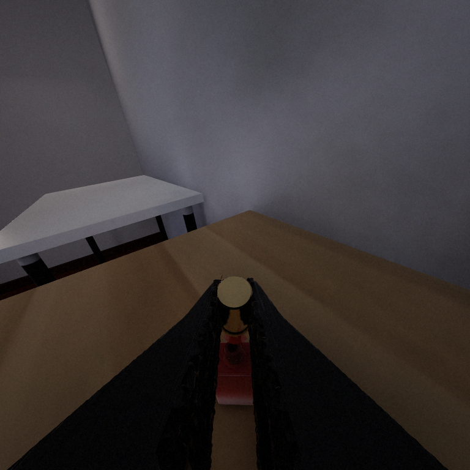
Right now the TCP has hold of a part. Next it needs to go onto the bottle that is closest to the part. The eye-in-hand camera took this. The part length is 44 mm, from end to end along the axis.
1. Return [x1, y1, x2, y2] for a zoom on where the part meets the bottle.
[180, 250, 310, 380]
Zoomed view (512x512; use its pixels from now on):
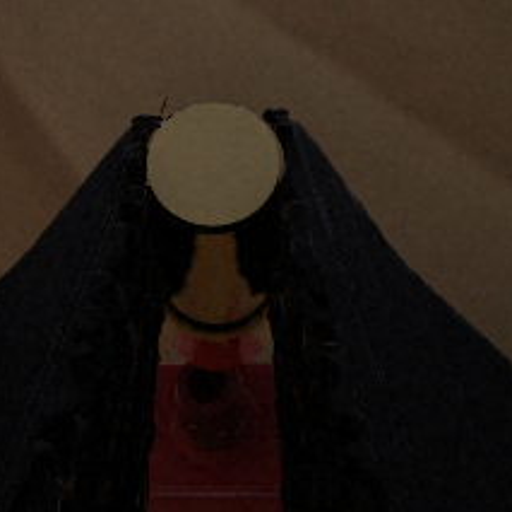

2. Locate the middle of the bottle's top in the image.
(207, 382)

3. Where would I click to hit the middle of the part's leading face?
(219, 305)

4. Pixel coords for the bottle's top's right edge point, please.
(238, 374)

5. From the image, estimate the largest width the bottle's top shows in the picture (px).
67 px

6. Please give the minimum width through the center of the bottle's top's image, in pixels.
60 px

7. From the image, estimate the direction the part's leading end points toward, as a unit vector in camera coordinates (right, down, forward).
[0.02, 0.70, 0.71]

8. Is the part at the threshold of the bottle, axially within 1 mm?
No

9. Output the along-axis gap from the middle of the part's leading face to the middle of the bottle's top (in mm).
19 mm

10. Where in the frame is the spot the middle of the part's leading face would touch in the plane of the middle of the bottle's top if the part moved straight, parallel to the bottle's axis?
(232, 382)

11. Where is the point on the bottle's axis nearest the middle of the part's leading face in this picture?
(192, 306)

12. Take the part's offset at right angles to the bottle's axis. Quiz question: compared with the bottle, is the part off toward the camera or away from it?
Toward it

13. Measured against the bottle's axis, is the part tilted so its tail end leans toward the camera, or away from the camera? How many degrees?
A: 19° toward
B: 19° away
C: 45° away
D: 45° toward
A

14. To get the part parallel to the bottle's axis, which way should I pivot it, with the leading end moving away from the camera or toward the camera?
Toward

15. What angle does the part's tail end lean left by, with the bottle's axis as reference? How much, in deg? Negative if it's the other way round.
-2

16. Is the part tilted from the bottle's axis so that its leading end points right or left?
Left

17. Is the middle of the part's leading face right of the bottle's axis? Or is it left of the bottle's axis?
Right
